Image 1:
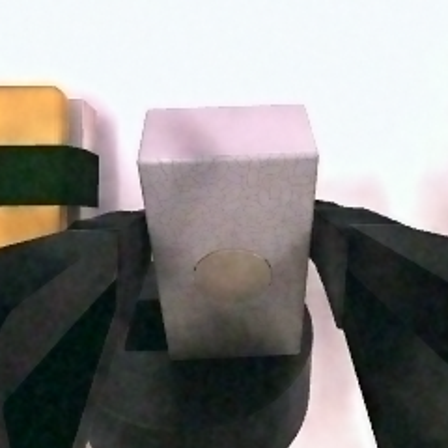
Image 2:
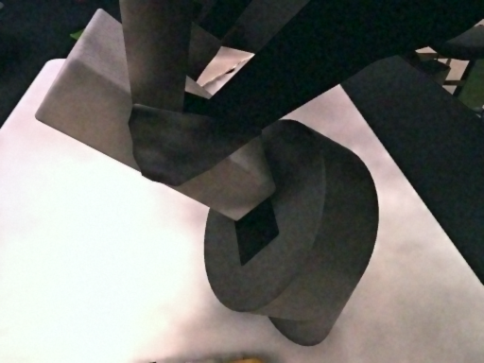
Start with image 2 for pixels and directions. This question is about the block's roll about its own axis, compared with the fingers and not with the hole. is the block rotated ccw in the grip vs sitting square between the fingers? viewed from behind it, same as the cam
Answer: yes
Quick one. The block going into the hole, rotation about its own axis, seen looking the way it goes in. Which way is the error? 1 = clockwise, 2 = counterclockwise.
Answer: 2
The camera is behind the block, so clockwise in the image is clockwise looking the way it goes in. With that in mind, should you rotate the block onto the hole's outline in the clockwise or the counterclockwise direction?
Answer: Rotate it in the clockwise direction.
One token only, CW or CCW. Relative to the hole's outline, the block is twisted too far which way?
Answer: CCW
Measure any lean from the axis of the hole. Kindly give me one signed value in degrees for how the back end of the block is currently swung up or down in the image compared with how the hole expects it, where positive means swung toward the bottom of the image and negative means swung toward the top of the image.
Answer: -9°
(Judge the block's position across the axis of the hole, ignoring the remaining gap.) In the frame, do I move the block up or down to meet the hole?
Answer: down
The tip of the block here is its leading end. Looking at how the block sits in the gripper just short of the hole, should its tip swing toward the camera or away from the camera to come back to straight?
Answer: Its tip should swing 7° toward the camera.
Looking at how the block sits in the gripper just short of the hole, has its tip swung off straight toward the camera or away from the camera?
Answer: Its tip has swung 7° away from the camera.
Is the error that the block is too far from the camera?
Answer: Yes
